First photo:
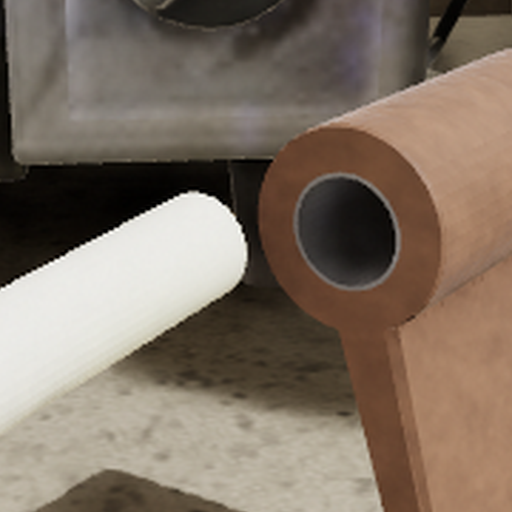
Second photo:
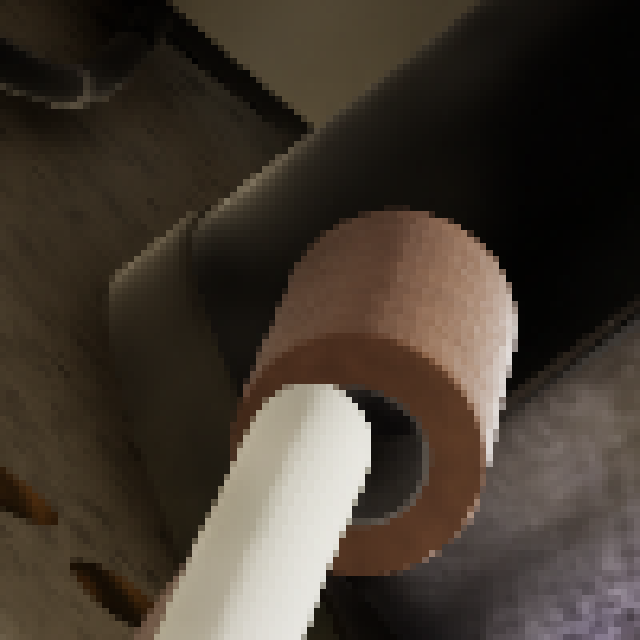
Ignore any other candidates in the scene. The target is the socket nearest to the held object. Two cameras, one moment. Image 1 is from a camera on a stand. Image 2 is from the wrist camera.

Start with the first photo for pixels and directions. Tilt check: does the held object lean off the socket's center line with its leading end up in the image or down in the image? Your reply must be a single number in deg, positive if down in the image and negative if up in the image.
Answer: -3.0
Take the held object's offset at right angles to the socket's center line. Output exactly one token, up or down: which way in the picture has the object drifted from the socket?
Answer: up
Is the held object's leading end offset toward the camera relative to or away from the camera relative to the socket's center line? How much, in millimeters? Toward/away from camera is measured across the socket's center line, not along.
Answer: Away, 3.9 mm
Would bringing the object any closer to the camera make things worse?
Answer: No
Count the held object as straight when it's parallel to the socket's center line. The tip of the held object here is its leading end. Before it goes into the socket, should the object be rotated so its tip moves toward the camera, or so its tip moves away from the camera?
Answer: It should be rotated so its tip moves away from the camera.
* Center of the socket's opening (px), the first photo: [345, 232]
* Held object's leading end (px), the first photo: [213, 237]
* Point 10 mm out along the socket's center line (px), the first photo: [289, 261]
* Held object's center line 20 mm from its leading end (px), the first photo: [72, 317]
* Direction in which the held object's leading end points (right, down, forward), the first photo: [0.64, -0.42, 0.65]
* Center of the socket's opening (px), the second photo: [357, 456]
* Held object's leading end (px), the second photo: [315, 435]
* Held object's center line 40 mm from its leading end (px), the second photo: [223, 621]
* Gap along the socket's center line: 13.9 mm
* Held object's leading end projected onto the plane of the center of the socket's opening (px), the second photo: [332, 385]
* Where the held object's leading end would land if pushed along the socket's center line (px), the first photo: [294, 199]
